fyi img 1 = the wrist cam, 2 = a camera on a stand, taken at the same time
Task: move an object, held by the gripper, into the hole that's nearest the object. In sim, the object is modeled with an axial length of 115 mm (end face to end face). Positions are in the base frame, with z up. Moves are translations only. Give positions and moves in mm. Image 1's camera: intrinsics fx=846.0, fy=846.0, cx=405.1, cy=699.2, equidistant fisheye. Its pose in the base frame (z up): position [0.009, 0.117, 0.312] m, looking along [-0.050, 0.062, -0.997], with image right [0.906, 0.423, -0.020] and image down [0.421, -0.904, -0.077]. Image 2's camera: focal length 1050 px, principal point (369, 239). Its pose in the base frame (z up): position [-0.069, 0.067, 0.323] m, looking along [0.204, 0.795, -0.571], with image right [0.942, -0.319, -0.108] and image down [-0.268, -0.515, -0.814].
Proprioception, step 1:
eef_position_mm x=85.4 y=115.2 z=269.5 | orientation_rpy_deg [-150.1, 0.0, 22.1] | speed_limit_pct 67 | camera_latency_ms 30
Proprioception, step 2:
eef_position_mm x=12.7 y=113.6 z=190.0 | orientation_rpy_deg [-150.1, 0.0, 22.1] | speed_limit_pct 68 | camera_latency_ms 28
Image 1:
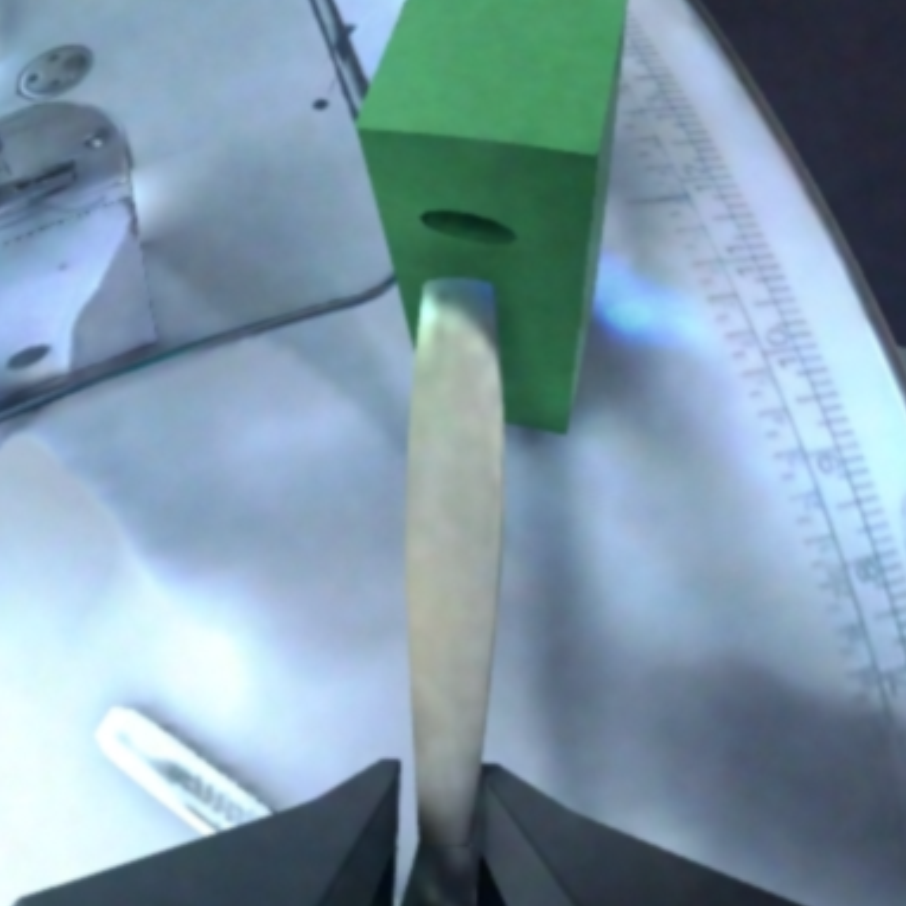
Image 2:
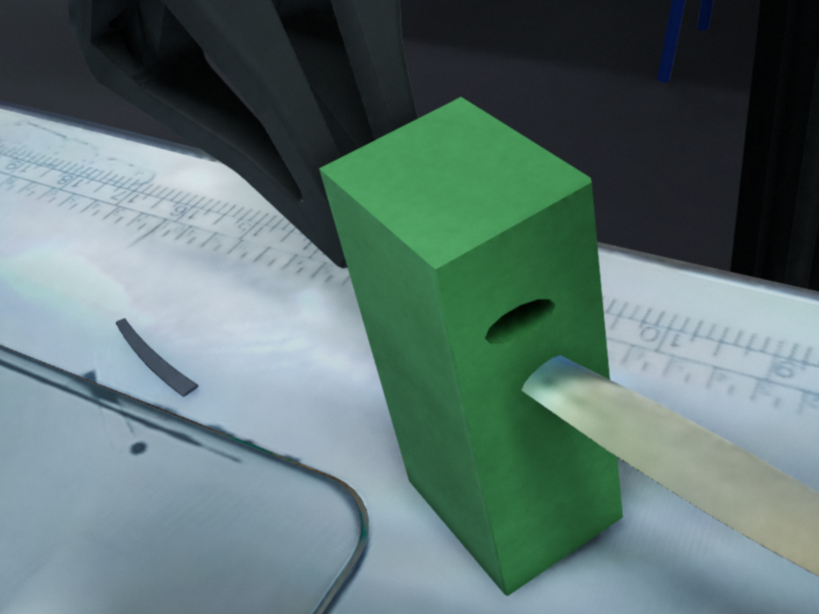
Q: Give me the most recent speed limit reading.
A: 68%
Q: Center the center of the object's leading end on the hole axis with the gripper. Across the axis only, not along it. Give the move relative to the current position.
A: x=-0.1 y=0.0 z=7.4
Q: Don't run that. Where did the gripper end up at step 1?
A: x=85.4 y=115.2 z=269.5
